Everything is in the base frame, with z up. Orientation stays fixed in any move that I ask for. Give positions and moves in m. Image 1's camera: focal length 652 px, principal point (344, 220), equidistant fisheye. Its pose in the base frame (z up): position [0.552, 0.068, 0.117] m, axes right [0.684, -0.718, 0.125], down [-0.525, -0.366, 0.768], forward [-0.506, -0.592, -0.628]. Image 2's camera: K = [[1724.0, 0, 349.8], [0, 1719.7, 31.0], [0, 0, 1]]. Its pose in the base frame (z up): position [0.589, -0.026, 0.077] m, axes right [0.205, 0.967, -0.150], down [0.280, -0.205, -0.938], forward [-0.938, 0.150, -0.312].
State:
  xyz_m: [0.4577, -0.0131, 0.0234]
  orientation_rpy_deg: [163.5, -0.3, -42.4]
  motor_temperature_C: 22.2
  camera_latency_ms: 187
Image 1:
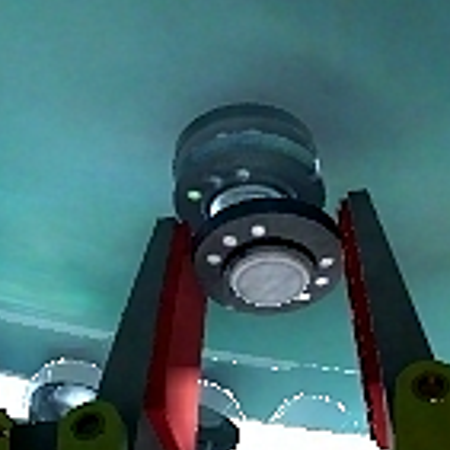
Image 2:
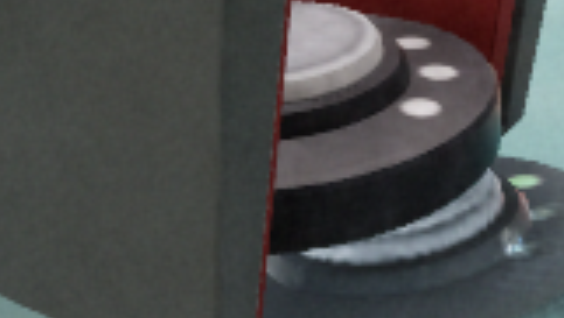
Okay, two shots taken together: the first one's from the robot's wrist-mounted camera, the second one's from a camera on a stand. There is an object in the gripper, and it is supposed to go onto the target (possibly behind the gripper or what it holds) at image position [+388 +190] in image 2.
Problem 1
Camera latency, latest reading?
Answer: 187 ms
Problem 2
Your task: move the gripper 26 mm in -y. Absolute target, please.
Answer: [0.4577, -0.0391, 0.0234]
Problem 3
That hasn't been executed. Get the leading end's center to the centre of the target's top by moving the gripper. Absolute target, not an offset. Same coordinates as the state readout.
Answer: [0.4612, -0.0053, 0.0192]
